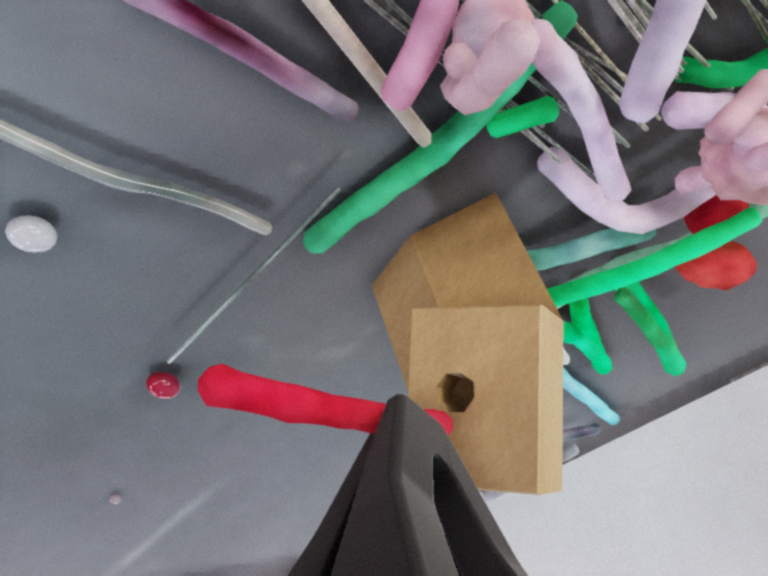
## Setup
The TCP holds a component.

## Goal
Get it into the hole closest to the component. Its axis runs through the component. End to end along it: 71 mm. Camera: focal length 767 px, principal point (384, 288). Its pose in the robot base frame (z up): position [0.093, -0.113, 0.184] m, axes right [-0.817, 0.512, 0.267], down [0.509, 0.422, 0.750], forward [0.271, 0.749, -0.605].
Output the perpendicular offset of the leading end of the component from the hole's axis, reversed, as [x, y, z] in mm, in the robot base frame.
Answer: [-4.7, -1.6, -5.7]
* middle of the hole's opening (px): (455, 392)
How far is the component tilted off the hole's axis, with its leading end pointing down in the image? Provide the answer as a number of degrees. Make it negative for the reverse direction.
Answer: 1
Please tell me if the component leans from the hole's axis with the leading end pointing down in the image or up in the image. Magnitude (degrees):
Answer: down, 1°
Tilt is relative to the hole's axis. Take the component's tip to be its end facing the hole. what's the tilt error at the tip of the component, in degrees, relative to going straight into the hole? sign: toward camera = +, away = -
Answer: +11°
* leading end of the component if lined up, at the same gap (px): (452, 391)
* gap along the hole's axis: 1.9 mm
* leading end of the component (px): (445, 425)
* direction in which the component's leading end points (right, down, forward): [0.57, 0.23, 0.79]
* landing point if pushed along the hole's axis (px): (448, 425)
